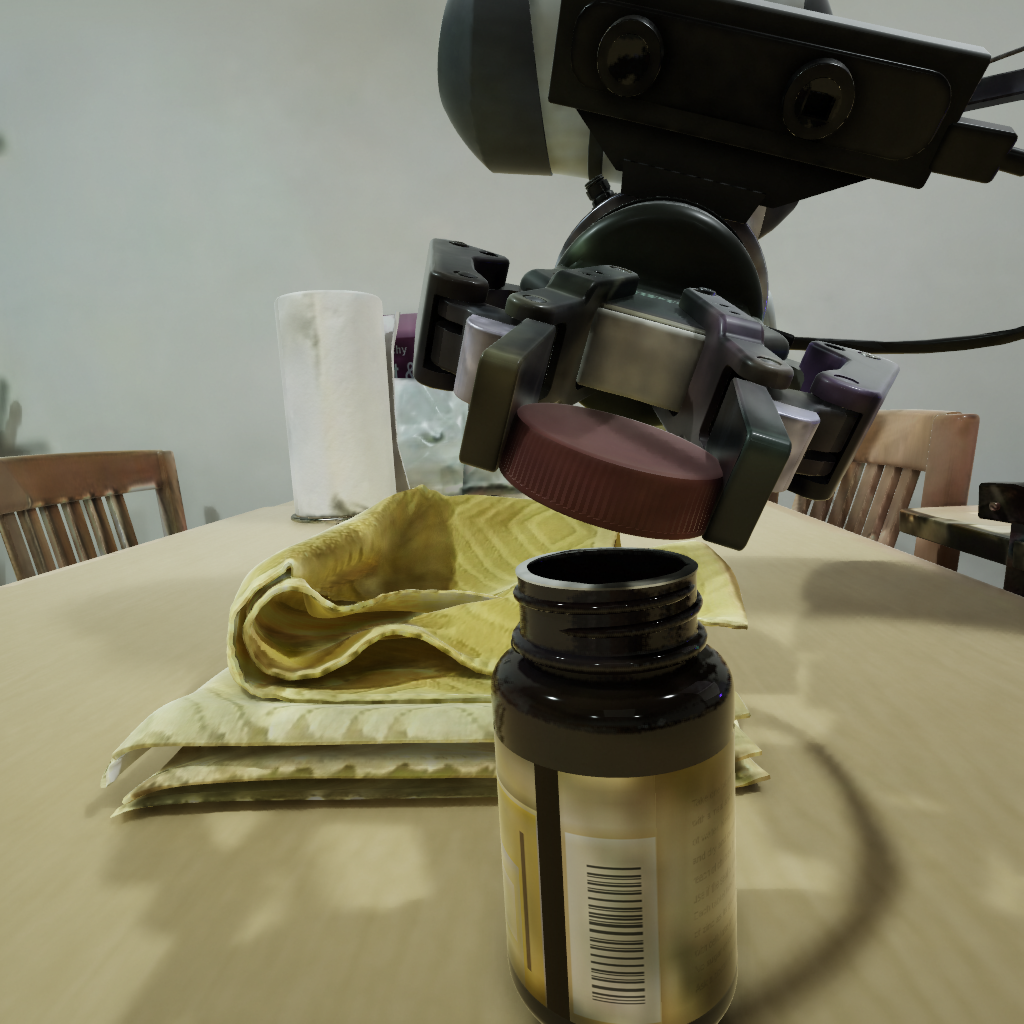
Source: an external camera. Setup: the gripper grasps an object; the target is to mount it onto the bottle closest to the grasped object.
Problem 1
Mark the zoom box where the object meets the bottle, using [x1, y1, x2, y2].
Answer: [410, 350, 710, 650]
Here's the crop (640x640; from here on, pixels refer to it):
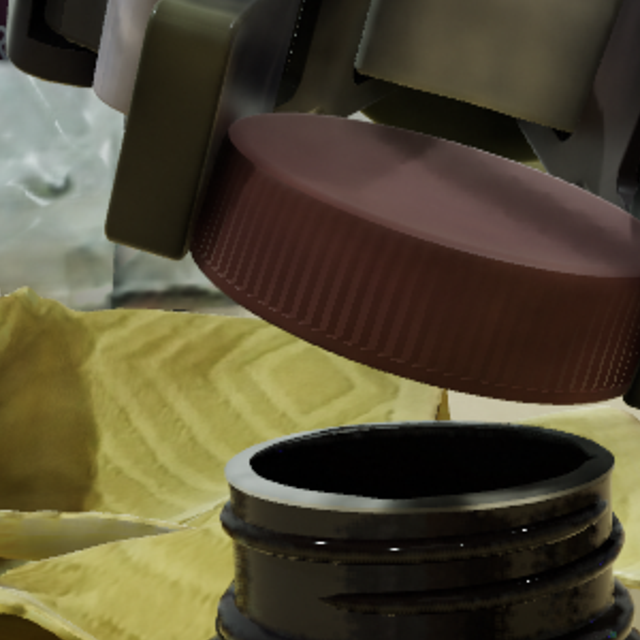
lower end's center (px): (413, 298)
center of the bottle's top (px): (416, 456)
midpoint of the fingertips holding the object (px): (438, 233)
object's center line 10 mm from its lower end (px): (447, 193)
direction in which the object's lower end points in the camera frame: [-0.24, 0.90, 0.36]
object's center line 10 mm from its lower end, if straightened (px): (409, 186)
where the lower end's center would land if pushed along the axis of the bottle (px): (419, 456)
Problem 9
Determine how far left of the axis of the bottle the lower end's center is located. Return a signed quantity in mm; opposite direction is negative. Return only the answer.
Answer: -0.3
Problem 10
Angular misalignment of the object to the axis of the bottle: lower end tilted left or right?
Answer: left
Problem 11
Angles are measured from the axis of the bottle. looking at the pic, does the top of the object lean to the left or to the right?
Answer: right
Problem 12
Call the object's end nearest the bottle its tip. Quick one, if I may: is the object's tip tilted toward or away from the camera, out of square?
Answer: Away
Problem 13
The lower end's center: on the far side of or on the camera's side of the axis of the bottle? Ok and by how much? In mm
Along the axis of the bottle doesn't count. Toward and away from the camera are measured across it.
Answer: far side, 0.1 mm
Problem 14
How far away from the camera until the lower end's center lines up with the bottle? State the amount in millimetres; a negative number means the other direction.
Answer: -0.1
